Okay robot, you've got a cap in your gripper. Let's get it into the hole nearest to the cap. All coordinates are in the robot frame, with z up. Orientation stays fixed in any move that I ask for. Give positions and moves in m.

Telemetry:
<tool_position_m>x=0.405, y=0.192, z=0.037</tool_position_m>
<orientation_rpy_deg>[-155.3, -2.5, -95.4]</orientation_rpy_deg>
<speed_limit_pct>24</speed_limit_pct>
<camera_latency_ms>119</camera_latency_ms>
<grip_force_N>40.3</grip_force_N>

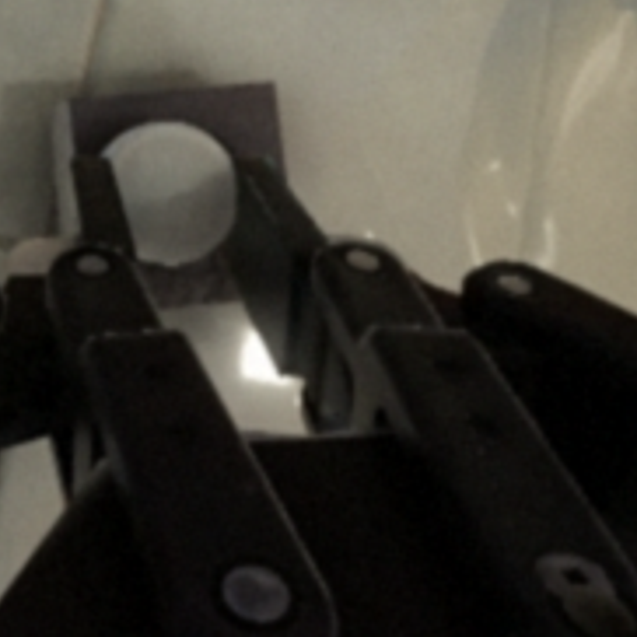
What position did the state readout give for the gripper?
x=0.405, y=0.192, z=0.037
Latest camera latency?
119 ms
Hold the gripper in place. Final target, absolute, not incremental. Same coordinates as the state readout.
x=0.405, y=0.192, z=0.037
